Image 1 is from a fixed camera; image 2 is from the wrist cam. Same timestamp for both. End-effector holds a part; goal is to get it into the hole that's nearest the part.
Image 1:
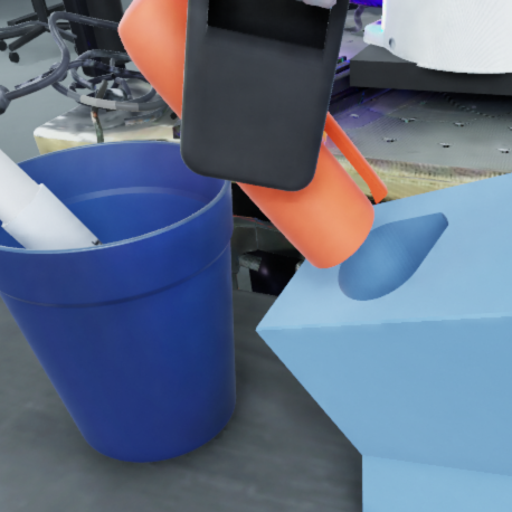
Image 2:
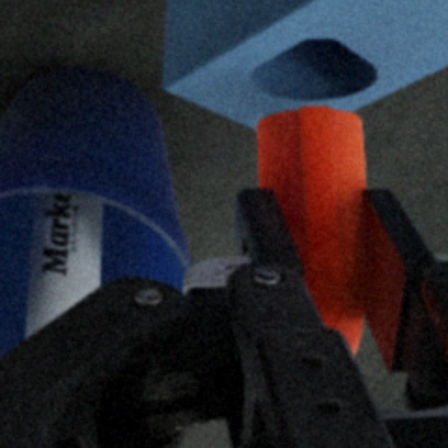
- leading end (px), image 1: (344, 230)
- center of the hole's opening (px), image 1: (385, 255)
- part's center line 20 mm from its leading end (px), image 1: (276, 152)
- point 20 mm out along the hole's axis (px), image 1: (333, 173)
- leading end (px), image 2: (309, 120)
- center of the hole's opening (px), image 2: (314, 74)
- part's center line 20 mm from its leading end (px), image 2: (314, 210)
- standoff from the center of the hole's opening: 9.0 mm
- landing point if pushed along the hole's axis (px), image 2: (307, 84)
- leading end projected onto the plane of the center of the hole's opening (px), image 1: (366, 264)
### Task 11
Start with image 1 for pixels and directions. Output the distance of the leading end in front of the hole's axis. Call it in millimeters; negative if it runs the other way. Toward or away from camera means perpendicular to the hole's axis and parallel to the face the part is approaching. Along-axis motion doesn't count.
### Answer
-1.6
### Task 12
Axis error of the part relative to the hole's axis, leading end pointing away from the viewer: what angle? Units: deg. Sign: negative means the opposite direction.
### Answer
0
